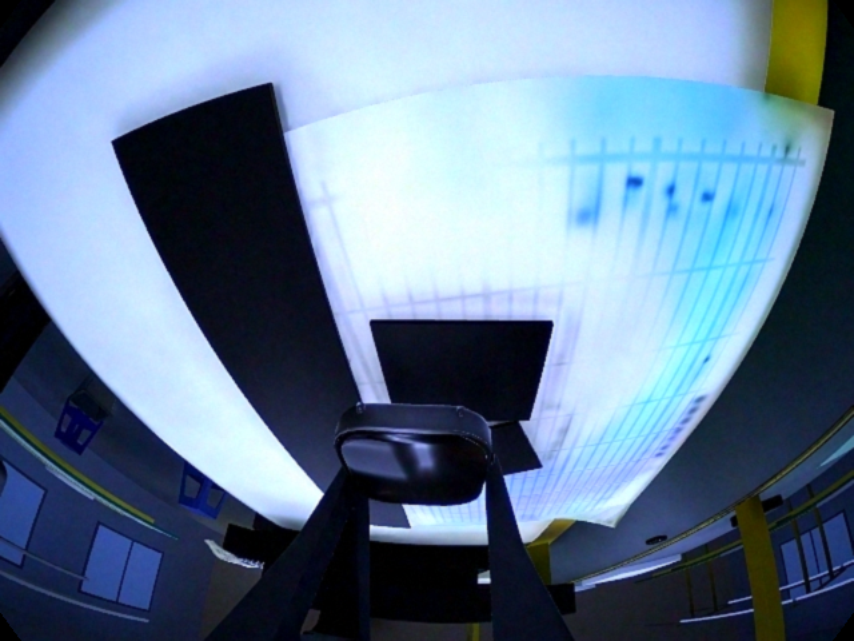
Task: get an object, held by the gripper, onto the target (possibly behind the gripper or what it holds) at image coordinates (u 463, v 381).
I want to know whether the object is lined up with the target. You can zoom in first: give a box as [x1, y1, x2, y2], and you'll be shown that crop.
[200, 151, 690, 641]
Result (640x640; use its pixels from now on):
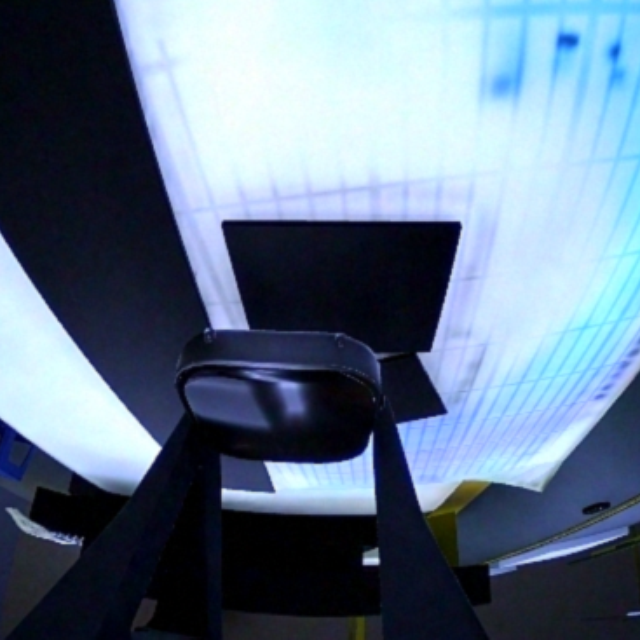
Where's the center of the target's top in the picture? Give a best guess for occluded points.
(343, 301)
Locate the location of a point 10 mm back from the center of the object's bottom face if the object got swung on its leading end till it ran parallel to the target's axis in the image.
(280, 421)
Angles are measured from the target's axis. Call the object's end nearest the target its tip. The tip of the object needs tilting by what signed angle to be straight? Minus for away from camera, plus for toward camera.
+3°
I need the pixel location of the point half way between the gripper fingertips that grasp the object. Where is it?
(289, 411)
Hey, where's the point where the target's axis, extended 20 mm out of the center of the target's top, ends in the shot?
(343, 372)
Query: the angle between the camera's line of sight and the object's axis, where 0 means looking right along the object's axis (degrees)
61
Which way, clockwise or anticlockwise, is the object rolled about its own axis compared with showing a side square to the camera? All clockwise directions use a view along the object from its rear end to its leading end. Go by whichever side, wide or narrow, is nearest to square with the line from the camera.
anticlockwise
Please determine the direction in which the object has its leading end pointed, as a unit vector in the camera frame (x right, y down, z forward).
[0.06, -0.65, 0.75]
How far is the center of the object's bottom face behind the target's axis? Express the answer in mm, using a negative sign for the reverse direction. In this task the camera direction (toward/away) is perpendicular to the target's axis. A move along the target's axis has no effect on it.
4
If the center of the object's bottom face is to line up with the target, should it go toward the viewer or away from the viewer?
toward
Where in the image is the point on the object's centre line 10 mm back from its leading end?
(279, 420)
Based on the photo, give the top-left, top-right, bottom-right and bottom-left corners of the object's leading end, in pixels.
(186, 320), (372, 327), (356, 422), (220, 416)
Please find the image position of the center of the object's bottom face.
(283, 381)
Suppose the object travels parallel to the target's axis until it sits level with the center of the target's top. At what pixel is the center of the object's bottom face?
(289, 307)
